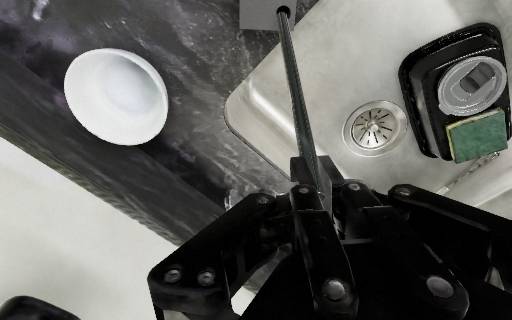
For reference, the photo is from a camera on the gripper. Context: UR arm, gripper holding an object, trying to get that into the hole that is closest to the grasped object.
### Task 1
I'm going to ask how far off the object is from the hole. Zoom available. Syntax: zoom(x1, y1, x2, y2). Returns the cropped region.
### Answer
zoom(240, 0, 340, 100)
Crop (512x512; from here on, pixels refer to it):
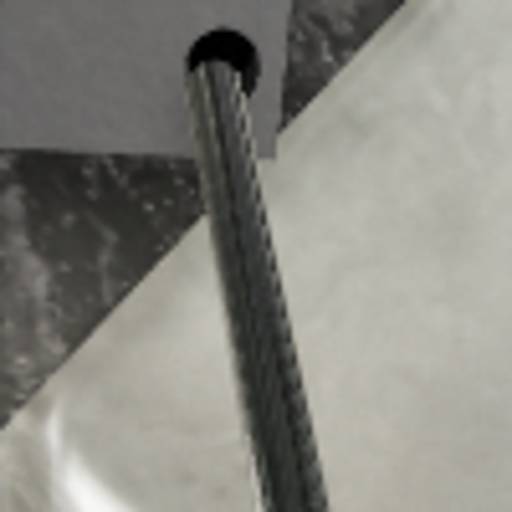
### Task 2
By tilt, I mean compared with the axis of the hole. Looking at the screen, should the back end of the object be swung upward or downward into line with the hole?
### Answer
upward
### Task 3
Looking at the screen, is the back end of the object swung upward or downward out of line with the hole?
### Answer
downward
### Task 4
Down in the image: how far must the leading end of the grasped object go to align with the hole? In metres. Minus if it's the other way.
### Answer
-0.003
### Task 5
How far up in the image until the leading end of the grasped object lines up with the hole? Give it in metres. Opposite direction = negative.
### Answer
0.003
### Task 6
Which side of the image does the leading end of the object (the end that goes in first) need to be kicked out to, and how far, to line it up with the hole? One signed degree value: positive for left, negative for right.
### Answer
-5°
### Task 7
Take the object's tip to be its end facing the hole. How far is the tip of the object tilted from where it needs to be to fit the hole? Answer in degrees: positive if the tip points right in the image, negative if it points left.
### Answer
-5°
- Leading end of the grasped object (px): (212, 87)
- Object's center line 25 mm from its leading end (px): (224, 149)
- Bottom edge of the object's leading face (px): (211, 114)
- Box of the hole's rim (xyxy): [184, 27, 259, 110]
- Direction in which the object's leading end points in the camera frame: [-0.03, -0.75, 0.66]
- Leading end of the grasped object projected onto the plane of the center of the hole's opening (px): (212, 85)
